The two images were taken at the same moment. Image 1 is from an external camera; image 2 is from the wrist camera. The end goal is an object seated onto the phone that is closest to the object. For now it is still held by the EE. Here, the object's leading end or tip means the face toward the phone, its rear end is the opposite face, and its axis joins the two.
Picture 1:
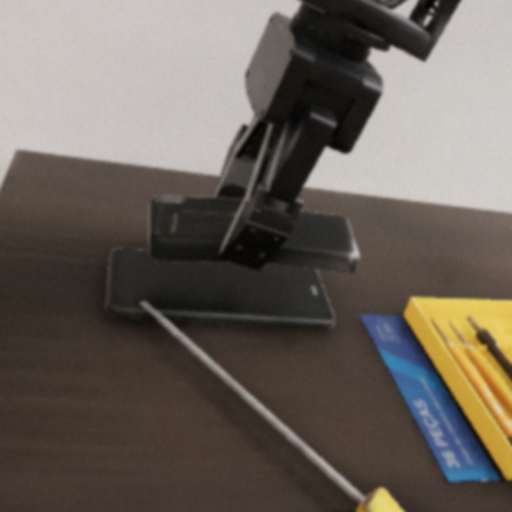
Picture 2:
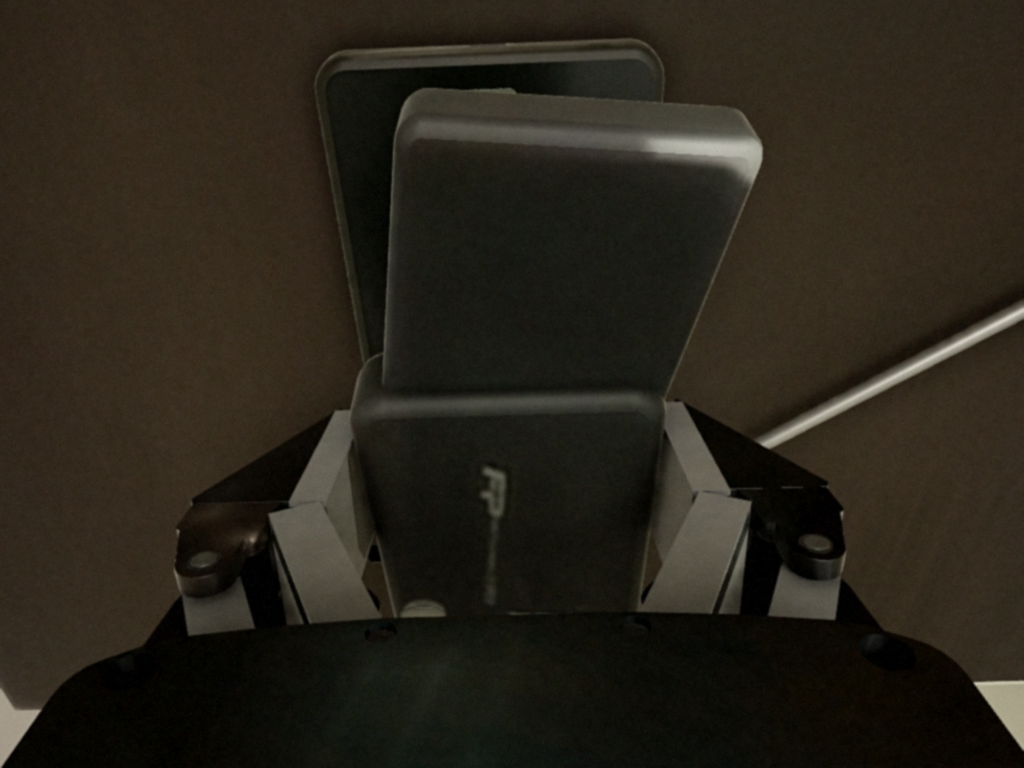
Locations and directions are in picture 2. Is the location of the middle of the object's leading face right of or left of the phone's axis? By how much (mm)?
3 mm right
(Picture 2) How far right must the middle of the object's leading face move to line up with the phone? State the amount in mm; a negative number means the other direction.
-3
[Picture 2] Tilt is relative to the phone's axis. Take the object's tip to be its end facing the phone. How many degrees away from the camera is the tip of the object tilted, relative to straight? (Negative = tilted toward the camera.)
-5°
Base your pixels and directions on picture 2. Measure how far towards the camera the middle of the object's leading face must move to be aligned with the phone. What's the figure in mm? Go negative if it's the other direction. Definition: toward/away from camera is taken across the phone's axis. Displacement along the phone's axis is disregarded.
-13
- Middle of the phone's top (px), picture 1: (221, 283)
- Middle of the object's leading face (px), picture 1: (249, 242)
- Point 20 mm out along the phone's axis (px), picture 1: (226, 258)
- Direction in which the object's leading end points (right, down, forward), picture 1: [-0.11, 0.83, 0.55]
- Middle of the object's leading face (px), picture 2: (518, 410)
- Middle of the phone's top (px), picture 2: (503, 363)
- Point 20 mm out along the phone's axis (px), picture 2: (503, 411)
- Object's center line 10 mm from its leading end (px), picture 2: (519, 444)
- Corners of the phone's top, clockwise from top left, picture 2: (307, 59), (668, 44), (627, 556), (398, 565)
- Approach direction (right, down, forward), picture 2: [-0.02, -0.58, 0.81]
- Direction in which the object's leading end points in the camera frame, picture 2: [-0.01, -0.65, 0.76]
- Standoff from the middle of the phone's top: 36 mm
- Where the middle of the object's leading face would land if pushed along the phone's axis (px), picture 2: (514, 320)
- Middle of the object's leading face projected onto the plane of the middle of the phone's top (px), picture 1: (240, 287)
